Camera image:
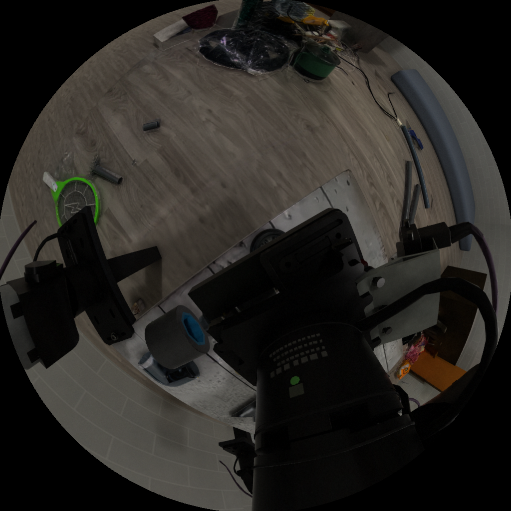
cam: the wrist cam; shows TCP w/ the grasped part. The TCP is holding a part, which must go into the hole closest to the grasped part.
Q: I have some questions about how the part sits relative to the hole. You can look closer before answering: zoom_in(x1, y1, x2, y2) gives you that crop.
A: zoom_in(160, 280, 260, 380)
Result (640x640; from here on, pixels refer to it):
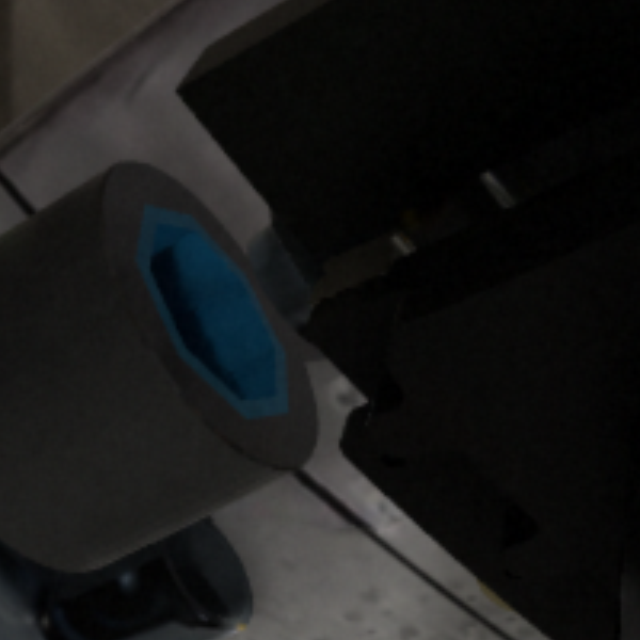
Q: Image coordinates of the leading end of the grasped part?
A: [290, 293]
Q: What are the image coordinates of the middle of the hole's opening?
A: [216, 311]
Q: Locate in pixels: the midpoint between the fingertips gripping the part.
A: [625, 78]
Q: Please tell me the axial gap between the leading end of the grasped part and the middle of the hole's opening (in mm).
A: 12.3 mm
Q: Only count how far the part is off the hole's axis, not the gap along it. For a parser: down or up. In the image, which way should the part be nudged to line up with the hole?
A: up
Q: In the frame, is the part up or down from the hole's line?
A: It's down from the line in the frame.
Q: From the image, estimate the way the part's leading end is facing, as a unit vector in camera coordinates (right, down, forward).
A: [-0.79, 0.58, -0.17]
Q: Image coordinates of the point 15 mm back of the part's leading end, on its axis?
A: [365, 240]
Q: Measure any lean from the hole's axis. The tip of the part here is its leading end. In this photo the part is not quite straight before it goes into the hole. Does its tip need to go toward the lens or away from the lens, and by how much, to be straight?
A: Away from the lens, 2°
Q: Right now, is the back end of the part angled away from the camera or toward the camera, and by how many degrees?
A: Away from the camera, 2 degrees
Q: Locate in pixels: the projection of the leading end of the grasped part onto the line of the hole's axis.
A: [278, 275]
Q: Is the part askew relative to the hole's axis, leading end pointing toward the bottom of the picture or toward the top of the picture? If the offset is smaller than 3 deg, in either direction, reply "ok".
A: Down
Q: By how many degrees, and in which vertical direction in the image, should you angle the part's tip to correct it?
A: 5° up
